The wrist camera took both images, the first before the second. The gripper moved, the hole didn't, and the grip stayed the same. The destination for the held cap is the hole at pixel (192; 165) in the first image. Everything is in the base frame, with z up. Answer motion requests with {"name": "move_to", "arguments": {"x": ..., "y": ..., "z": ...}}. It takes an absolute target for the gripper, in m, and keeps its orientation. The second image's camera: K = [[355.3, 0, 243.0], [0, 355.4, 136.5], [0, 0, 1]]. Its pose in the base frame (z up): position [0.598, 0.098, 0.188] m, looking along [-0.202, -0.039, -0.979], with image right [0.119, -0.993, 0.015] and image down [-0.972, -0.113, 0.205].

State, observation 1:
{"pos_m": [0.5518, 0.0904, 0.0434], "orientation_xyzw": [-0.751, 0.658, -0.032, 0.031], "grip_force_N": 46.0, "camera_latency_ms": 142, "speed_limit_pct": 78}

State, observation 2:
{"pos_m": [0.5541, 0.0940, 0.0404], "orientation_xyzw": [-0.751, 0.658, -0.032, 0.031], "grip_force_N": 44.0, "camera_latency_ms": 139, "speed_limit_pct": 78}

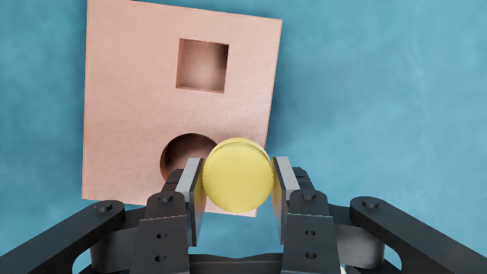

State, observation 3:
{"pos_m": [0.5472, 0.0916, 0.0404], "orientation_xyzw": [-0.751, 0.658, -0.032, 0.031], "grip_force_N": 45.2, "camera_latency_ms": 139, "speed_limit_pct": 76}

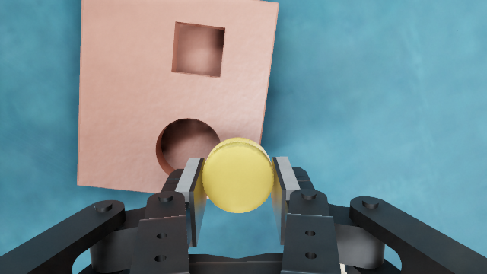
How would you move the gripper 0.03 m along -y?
{"name": "move_to", "arguments": {"x": 0.5472, "y": 0.0616, "z": 0.0404}}
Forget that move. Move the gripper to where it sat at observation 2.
{"name": "move_to", "arguments": {"x": 0.5541, "y": 0.0940, "z": 0.0404}}
